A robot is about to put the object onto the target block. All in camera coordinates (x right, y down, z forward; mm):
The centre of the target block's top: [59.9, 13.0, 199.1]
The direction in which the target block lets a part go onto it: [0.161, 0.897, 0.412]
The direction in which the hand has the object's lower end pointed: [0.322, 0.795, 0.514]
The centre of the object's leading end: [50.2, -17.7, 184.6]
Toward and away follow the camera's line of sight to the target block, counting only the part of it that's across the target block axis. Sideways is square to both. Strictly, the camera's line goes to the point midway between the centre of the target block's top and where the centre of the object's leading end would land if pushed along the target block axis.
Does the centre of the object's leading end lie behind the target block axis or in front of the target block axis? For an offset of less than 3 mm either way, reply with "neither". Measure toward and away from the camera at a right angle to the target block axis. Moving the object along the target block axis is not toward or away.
neither
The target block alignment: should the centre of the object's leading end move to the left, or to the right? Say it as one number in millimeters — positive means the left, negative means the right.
-4
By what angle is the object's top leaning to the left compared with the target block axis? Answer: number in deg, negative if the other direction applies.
+7.5
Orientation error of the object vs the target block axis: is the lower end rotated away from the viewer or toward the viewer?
away
